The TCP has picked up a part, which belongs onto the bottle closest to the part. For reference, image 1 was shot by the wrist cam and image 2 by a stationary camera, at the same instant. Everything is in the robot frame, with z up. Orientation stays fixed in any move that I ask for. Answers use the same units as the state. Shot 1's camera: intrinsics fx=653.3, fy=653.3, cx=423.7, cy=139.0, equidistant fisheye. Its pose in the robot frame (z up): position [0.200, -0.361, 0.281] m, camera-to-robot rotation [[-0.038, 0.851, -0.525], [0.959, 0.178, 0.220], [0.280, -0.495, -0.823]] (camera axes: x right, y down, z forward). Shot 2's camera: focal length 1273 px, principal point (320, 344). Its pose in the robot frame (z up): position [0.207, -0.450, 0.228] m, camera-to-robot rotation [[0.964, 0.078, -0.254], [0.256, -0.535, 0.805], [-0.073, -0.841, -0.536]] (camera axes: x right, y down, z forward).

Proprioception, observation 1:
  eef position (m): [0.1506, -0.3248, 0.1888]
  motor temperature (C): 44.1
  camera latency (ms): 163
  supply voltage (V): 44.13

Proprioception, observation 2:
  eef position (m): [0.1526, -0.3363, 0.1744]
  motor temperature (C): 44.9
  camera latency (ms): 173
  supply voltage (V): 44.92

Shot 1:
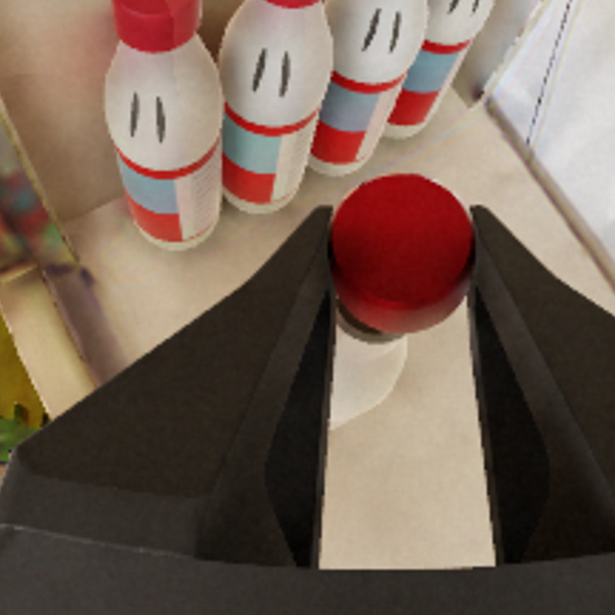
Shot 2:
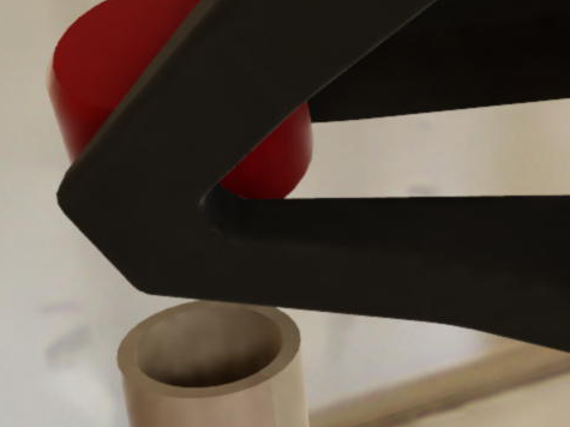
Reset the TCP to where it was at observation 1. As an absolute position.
[0.1506, -0.3248, 0.1888]
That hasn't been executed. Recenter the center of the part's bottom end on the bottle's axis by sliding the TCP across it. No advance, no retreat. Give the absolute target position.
[0.1511, -0.3362, 0.1744]
